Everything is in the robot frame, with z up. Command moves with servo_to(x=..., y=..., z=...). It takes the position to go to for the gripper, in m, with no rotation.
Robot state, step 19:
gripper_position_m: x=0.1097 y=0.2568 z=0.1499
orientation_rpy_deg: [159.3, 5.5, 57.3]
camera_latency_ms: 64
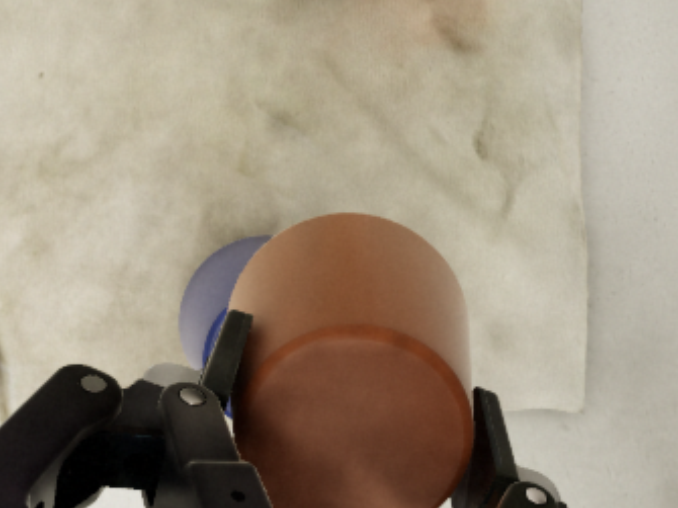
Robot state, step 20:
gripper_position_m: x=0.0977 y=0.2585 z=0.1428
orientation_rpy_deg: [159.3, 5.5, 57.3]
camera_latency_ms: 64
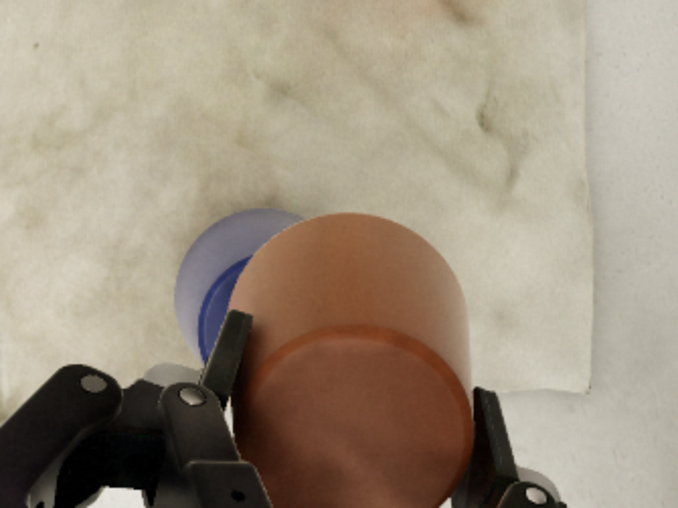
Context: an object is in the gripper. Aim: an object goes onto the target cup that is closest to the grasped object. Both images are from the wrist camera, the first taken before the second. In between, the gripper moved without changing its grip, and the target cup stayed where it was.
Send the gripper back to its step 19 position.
servo_to(x=0.1097, y=0.2568, z=0.1499)
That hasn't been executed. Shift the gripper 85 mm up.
servo_to(x=0.0977, y=0.2585, z=0.2278)
